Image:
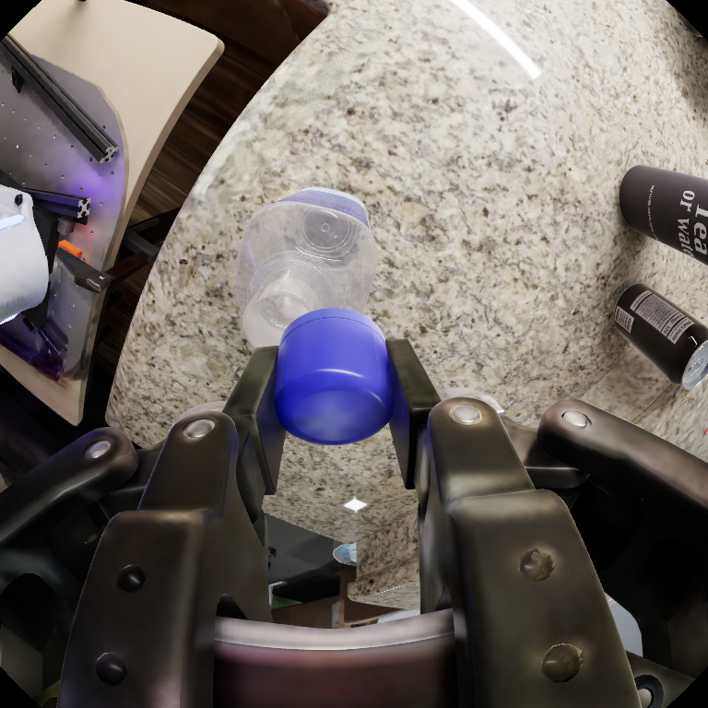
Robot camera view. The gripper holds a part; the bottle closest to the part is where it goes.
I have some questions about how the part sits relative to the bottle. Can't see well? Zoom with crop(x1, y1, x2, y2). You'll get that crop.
crop(150, 140, 480, 470)
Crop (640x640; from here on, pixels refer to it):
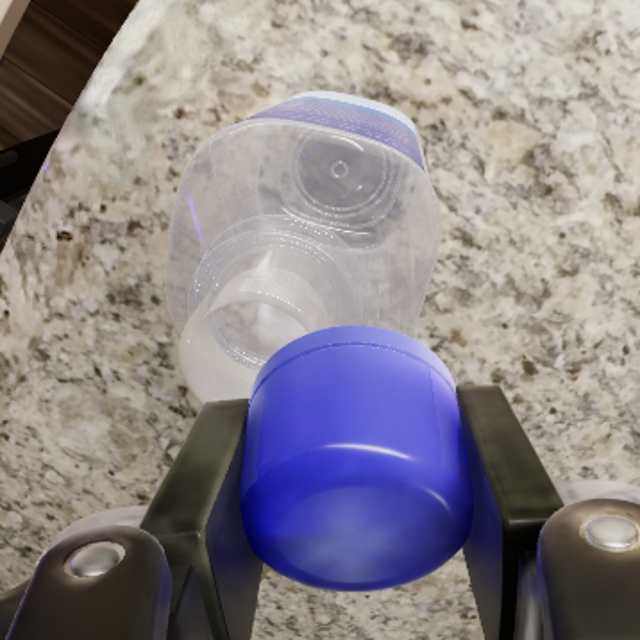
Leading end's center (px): (353, 410)
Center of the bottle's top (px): (252, 363)
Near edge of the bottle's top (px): (268, 292)
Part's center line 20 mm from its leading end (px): (356, 517)
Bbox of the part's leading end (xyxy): [250, 323, 457, 479]
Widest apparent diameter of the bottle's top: 154 px
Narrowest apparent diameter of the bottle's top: 133 px
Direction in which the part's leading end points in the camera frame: [-0.06, -0.68, 0.73]
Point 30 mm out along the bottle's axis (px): (206, 477)
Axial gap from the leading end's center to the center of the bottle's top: 10.5 mm
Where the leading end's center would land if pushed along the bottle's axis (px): (357, 375)
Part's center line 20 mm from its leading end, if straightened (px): (344, 498)
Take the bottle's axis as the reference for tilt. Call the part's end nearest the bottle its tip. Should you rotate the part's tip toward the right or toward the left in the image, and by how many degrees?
Toward the right, 7°
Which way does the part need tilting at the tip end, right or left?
Right
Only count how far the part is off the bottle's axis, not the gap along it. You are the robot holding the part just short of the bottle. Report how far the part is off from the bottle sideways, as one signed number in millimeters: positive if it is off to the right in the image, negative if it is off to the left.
+17.0 mm
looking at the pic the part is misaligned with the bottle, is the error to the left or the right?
to the right
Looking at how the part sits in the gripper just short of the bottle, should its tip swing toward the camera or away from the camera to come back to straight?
Its tip should swing 9° away from the camera.
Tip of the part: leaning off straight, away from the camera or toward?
Toward
